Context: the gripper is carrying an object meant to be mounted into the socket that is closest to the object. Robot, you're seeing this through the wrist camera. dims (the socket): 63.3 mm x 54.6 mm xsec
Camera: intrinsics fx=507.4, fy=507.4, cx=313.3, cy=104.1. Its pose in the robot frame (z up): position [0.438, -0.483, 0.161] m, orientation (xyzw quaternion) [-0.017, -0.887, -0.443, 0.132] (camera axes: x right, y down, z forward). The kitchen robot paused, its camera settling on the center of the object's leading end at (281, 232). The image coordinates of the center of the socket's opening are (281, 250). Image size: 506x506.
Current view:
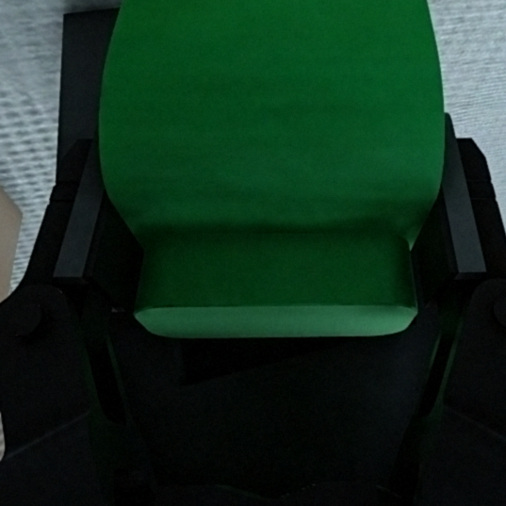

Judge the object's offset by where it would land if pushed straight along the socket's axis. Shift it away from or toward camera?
Toward
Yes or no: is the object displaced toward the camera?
No
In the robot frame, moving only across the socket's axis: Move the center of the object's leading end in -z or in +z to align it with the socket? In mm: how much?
+z, 3.0 mm
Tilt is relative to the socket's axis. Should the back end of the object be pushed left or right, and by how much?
Right, 2°
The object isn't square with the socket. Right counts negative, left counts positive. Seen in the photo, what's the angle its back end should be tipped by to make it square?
-2°
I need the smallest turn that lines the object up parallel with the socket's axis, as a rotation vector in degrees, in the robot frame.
[0, 0, -2]
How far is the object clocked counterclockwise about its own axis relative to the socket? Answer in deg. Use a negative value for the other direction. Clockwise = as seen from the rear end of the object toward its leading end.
-13
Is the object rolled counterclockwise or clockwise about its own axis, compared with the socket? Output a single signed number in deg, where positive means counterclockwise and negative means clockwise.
-13
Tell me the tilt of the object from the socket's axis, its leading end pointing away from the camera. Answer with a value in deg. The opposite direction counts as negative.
1
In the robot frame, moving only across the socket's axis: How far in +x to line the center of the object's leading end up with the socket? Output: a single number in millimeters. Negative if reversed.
0.8
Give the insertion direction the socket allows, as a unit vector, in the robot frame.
[-0.02, 1.00, 0.00]
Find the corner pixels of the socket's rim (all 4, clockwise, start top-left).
(157, 187), (358, 149), (421, 322), (174, 388)
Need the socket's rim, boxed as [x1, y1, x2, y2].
[157, 149, 421, 388]
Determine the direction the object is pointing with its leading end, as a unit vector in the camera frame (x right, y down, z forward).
[-0.03, 0.59, 0.81]
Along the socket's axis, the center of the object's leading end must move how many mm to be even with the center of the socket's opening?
5.1 mm
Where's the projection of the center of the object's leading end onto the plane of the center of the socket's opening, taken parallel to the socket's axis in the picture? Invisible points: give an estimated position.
(281, 240)
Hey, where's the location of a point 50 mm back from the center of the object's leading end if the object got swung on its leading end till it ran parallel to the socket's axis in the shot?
(285, 131)
